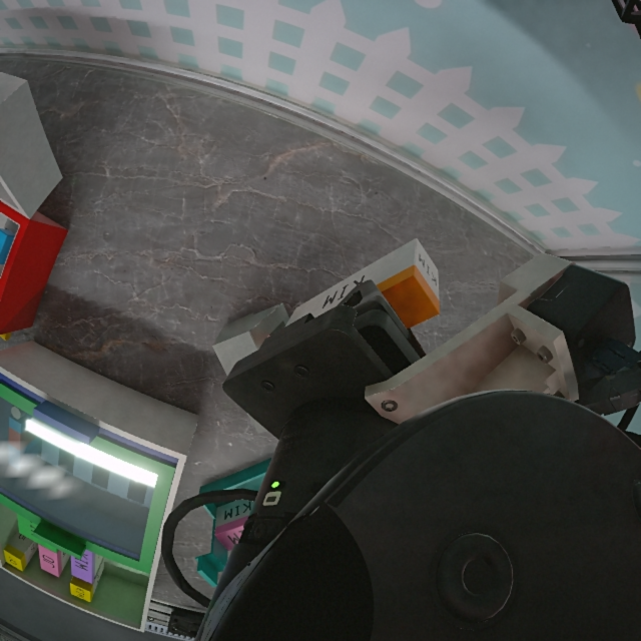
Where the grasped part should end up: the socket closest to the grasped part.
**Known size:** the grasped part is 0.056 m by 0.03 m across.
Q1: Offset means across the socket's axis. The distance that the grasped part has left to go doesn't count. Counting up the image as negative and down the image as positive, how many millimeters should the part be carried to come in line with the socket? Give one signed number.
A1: +3 mm

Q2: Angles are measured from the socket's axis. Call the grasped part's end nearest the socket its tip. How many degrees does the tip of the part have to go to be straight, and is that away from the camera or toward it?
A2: 21.3°, toward the camera

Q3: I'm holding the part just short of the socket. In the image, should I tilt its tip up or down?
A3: Up

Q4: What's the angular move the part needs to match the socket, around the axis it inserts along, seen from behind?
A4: 14.8 degrees clockwise
